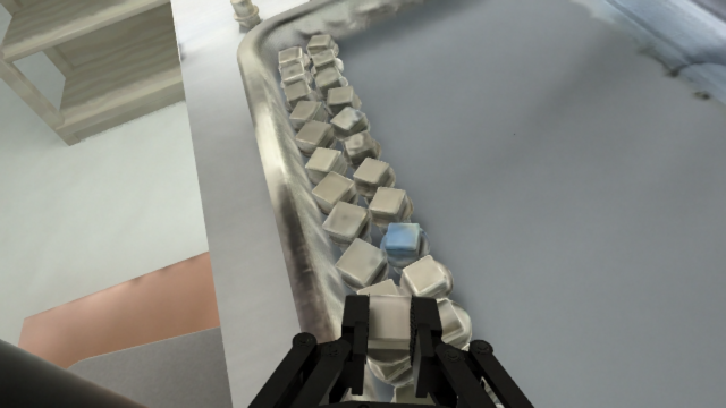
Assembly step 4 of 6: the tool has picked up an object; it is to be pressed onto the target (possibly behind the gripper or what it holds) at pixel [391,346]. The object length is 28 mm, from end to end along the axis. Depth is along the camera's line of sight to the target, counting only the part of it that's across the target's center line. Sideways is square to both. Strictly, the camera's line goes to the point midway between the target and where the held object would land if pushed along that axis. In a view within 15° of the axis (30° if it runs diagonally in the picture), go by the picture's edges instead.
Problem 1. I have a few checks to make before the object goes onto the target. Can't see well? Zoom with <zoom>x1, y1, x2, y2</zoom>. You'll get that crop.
<zoom>320, 258, 470, 408</zoom>
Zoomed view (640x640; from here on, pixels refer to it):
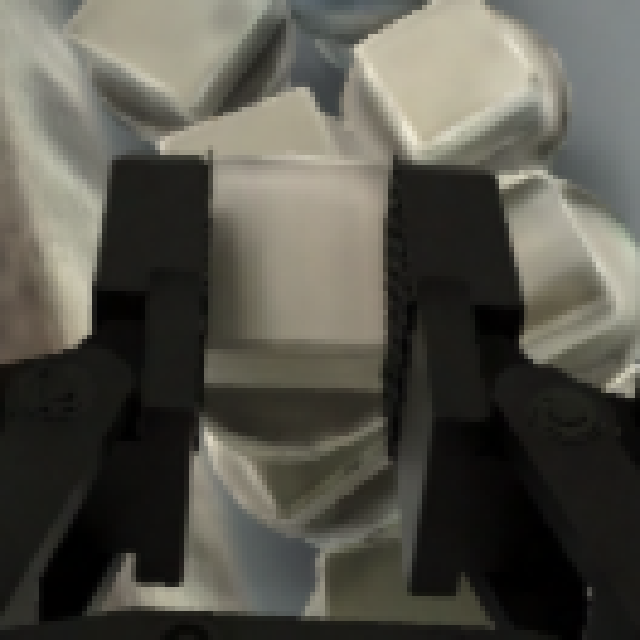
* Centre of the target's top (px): (307, 378)
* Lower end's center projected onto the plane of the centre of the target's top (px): (305, 419)
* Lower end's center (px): (279, 365)
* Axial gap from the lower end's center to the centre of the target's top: 15.1 mm
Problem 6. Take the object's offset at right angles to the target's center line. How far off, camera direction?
3.9 mm too close to the camera.
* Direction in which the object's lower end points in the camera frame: [-0.01, 0.60, 0.80]
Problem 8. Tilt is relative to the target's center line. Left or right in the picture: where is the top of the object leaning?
Right
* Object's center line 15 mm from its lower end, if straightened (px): (250, 303)
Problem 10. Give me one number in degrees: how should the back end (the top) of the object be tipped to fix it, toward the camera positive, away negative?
-6.6°
